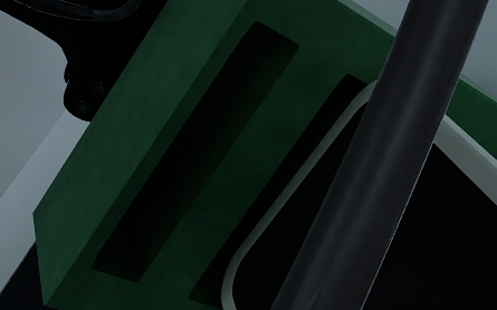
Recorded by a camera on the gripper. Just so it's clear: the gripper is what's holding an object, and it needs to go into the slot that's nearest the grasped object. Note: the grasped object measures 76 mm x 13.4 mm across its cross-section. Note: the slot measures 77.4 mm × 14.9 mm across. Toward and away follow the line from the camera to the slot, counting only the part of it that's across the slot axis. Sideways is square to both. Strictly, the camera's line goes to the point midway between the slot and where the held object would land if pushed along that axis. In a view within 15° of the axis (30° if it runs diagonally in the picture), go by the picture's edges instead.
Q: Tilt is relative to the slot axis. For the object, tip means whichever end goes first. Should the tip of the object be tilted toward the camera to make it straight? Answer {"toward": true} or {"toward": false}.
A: {"toward": true}
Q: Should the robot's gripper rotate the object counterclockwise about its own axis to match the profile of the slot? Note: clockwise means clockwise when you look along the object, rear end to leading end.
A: yes
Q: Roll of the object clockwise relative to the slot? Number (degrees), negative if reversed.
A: 2
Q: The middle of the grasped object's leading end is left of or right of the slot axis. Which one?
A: right
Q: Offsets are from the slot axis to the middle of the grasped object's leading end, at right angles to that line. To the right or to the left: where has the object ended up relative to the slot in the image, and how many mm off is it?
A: To the right, 8.3 mm
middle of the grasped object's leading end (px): (310, 184)
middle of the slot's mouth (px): (283, 198)
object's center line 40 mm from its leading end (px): (367, 275)
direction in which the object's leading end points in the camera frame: [-0.27, -0.39, 0.88]
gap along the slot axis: 1.0 mm
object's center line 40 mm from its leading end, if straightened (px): (378, 280)
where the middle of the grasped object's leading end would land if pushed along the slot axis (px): (309, 182)
